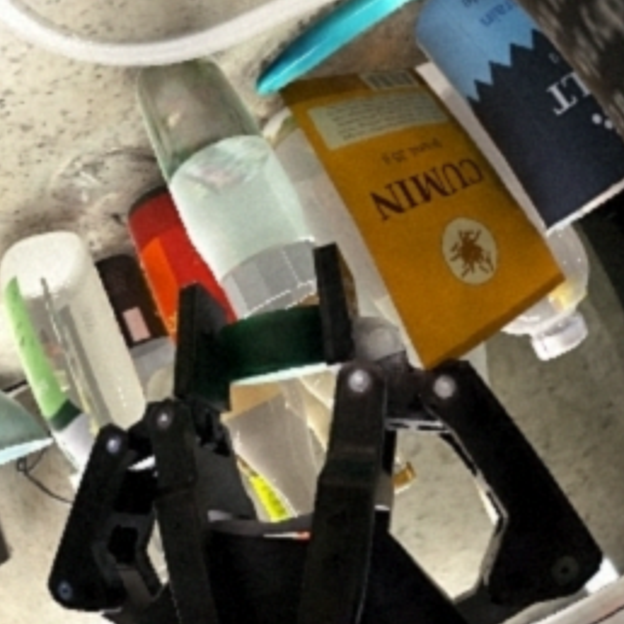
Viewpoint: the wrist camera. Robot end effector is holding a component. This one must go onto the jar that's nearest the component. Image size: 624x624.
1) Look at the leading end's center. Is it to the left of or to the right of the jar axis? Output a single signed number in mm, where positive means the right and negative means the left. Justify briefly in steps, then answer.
Leading end at (281, 321), jar at (286, 300)
Gap along the axis ≈ 6.2 mm
Pushed straight on, it lands at (272, 304)
Its miss has a component of 13.9 px to the left
Scale that way ≈ 2.96 px/mm
Offset = 13.9 / 2.96 = 4.7 mm
=> -4.7

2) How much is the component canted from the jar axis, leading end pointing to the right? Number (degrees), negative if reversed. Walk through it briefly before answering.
Leading end at (281, 321)
10 mm back along its center line: (287, 351)
If it were straight, that would be at (294, 348)
The difference has a component of 7.7 px to the left
At about 3.08 px/mm, that's 7.7 / 3.08 = 2.5 mm
Its tail end leans asin(2.5 / 10) = 14° that way, so its leading end points to the right
=> 14

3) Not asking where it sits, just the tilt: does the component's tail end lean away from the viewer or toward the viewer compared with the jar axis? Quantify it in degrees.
toward, 6°

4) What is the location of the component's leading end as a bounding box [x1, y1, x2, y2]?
[218, 302, 343, 337]

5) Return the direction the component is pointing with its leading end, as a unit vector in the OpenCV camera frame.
[-0.20, -0.92, 0.34]

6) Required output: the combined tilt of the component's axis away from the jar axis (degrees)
16°
